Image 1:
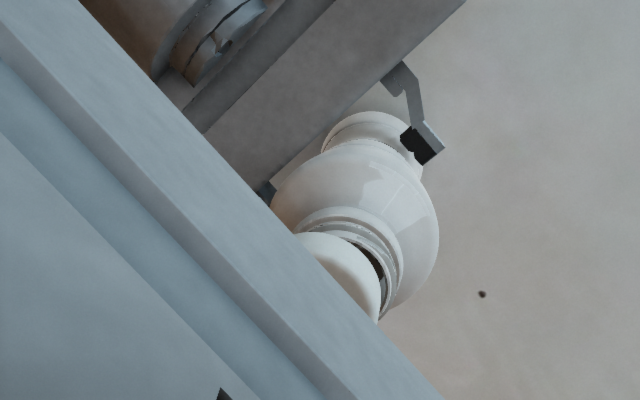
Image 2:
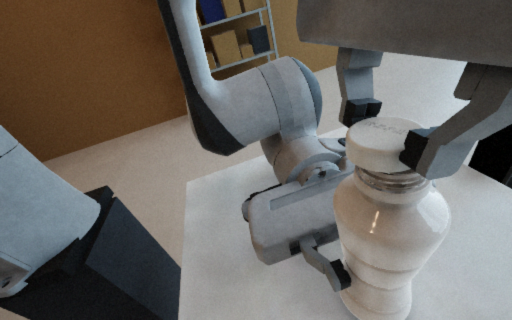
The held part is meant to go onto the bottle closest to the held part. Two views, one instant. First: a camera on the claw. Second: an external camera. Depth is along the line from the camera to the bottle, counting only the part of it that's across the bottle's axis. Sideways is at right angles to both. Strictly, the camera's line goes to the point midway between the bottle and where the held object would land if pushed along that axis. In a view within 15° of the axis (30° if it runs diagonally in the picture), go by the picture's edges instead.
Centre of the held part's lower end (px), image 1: (316,291)
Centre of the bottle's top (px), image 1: (336,286)
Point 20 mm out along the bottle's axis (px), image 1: (326,321)
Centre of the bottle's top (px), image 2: (393,156)
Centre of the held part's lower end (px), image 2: (382,151)
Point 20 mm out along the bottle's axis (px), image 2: (398,125)
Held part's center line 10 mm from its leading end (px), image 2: (383,136)
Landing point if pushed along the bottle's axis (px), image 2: (381,155)
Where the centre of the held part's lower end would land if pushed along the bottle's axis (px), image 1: (318,286)
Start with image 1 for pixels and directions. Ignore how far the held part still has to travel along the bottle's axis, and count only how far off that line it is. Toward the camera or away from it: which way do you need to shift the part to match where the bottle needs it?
Toward
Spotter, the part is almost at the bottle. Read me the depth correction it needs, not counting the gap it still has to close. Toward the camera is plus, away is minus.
+2.0 mm
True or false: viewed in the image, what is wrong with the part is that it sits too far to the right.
False
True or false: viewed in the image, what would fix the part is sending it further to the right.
True
